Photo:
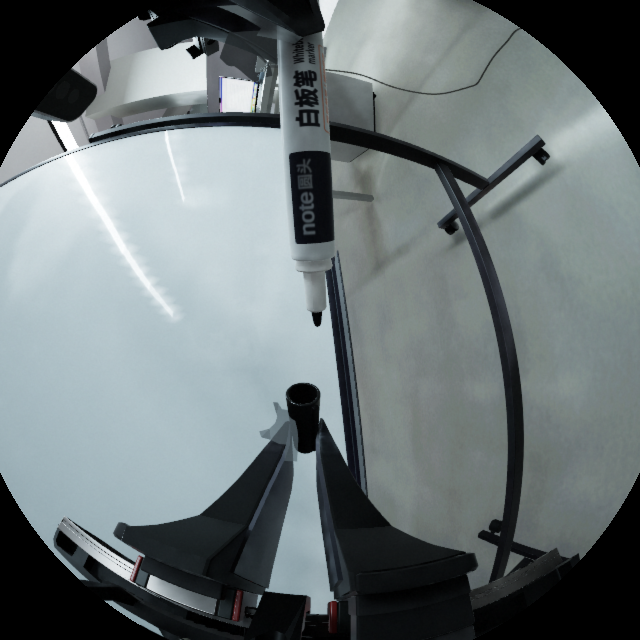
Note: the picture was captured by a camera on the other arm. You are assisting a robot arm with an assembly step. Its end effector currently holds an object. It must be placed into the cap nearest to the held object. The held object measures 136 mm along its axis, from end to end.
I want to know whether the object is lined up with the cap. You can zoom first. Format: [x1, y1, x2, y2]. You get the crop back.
[210, 220, 430, 440]
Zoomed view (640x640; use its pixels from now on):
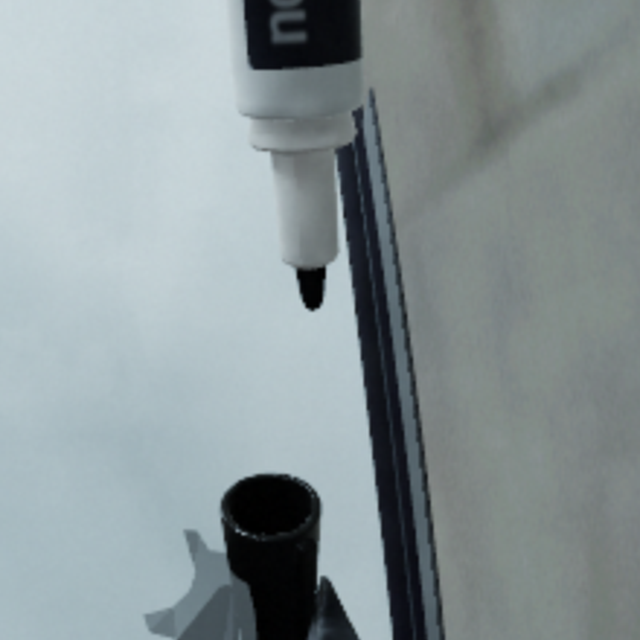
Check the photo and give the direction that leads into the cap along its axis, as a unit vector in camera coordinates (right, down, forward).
[-0.02, 0.90, 0.43]
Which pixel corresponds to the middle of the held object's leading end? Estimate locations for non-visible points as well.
(313, 309)
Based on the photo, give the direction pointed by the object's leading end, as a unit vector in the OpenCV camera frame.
[0.05, 0.89, 0.45]
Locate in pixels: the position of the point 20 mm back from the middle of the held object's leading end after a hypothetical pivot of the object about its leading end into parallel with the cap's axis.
(315, 158)
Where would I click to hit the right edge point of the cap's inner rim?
(312, 504)
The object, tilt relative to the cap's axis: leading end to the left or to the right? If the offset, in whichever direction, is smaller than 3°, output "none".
right
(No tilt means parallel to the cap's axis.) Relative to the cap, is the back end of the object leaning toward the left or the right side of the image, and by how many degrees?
Toward the left side, 4 degrees
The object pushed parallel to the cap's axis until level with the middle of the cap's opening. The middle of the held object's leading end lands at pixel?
(311, 470)
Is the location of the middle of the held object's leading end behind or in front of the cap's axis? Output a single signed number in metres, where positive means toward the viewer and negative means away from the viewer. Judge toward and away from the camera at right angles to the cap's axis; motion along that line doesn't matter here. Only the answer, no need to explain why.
-0.0075
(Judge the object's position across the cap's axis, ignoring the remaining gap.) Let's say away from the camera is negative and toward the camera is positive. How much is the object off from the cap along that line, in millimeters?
-7.5 mm
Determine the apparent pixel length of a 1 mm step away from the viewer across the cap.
4.8
